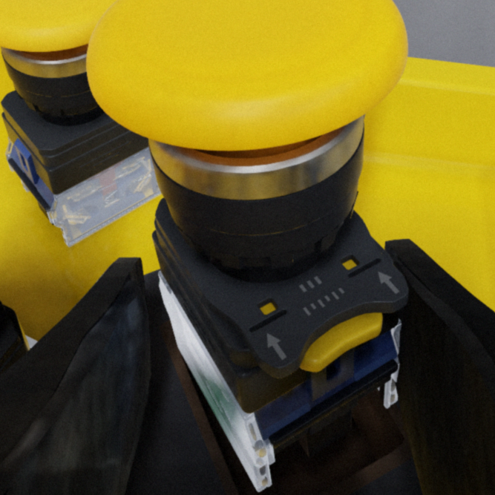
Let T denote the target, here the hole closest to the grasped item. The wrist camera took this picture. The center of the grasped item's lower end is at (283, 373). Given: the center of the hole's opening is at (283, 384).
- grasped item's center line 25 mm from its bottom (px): (273, 286)
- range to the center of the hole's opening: 13.6 cm
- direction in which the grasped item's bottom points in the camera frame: [0.05, 0.79, 0.61]
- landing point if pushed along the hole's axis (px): (281, 384)

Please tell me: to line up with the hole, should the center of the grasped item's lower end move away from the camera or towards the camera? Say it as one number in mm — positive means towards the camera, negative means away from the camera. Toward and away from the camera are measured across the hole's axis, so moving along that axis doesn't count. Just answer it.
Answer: -0.1

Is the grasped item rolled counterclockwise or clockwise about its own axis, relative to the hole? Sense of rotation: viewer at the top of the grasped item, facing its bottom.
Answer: counterclockwise

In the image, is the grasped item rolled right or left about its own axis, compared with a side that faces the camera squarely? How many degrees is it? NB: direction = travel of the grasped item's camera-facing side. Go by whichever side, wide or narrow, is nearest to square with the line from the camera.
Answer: 25° right

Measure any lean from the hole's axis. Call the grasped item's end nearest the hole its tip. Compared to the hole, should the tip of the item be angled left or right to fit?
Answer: Left.

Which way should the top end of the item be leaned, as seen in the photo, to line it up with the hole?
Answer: Right

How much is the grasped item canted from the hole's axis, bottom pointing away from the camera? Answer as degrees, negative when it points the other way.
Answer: -6

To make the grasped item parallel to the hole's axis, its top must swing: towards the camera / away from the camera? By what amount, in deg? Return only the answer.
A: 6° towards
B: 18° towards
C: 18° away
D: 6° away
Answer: A

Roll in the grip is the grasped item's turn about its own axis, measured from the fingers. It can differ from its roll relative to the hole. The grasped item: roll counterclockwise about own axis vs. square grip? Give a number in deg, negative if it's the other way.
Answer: 28

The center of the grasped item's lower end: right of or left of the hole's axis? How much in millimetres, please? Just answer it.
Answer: 0.3 mm left
